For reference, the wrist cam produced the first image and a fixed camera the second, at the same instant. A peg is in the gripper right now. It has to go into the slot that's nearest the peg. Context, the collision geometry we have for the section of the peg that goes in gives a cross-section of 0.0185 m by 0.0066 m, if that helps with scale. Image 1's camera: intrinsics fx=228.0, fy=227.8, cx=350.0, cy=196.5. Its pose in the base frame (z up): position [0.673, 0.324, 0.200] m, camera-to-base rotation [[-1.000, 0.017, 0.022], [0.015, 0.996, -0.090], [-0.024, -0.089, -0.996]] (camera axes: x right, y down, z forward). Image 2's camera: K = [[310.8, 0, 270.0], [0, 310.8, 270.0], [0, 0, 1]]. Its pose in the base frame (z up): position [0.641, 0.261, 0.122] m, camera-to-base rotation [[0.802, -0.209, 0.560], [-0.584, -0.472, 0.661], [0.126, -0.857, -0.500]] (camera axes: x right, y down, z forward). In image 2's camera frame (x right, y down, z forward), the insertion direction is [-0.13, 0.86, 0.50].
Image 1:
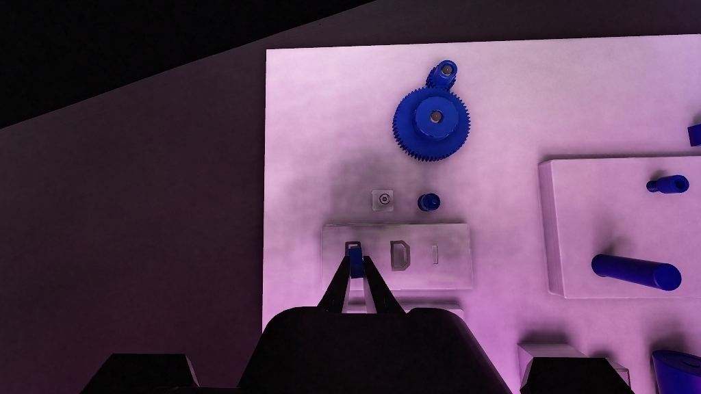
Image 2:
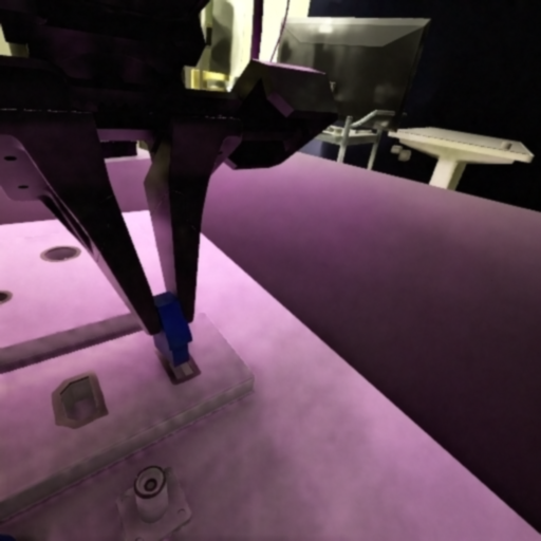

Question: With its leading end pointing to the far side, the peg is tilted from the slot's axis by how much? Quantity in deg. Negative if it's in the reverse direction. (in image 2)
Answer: -8

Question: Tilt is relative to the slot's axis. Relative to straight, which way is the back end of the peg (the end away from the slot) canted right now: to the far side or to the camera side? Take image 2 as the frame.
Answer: Far side

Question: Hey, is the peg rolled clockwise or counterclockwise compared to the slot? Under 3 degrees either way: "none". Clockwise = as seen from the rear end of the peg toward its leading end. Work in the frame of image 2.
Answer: counterclockwise

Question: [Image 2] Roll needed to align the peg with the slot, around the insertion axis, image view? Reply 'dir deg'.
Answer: cw 6

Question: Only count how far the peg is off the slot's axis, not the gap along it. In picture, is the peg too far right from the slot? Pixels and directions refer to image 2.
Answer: No

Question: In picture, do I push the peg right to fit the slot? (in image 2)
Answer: Yes

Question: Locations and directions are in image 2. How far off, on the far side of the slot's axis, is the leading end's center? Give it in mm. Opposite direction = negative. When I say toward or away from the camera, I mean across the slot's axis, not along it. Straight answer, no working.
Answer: -1.1

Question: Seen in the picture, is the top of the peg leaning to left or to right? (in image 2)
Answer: left

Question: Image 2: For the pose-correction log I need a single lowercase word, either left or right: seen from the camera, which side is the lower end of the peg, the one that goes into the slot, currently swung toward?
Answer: right

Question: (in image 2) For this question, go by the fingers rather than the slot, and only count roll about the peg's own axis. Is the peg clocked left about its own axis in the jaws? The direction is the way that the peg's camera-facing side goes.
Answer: no

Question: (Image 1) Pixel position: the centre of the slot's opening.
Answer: (353, 256)

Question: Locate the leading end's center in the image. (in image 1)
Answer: (355, 257)

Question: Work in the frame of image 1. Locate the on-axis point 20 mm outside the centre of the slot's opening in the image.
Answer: (352, 261)

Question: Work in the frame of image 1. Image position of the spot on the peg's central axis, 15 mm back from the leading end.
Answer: (356, 265)

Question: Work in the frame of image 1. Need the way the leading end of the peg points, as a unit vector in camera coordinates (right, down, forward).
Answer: [-0.01, -0.08, 1.00]

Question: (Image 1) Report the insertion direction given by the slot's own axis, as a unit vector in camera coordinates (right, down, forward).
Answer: [0.02, 0.09, 1.00]

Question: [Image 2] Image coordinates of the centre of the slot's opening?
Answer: (176, 360)

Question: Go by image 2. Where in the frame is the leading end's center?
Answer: (171, 353)

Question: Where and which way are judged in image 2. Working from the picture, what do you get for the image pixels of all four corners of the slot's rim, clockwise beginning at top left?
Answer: (160, 349), (176, 343), (194, 372), (177, 379)

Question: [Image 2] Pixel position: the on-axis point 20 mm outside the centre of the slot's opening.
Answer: (175, 324)

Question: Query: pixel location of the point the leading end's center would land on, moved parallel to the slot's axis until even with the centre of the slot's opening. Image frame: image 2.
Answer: (172, 362)

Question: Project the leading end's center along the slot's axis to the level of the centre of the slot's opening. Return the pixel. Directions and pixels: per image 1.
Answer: (355, 256)

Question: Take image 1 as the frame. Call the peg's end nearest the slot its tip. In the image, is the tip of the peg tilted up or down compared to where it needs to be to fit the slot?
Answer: up

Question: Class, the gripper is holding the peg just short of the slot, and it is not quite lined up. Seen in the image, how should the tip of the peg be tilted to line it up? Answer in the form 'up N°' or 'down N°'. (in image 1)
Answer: down 9°
